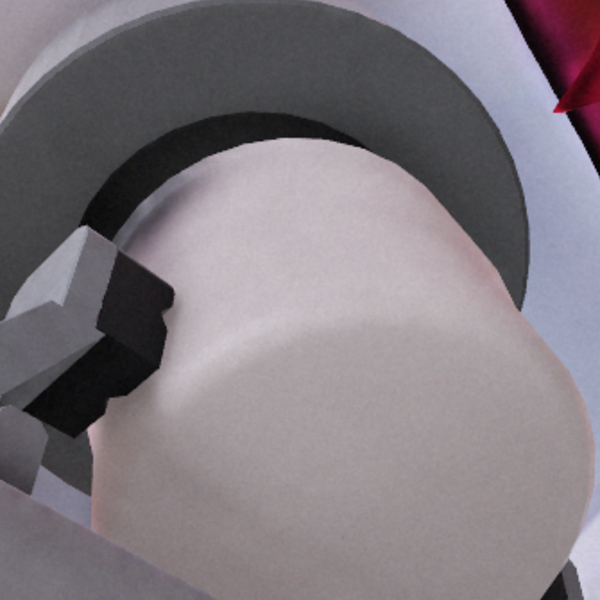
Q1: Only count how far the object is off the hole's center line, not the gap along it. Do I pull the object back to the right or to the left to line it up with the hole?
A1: left

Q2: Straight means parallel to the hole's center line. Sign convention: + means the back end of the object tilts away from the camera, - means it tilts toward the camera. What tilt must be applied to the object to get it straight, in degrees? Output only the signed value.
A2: -2

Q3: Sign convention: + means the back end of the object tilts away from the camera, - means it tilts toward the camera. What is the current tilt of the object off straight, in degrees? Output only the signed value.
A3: +2

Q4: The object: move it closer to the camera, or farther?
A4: Farther

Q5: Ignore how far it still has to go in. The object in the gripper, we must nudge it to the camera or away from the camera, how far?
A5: Away from the camera, 1.1 mm.

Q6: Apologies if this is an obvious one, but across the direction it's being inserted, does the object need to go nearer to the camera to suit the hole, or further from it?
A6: further
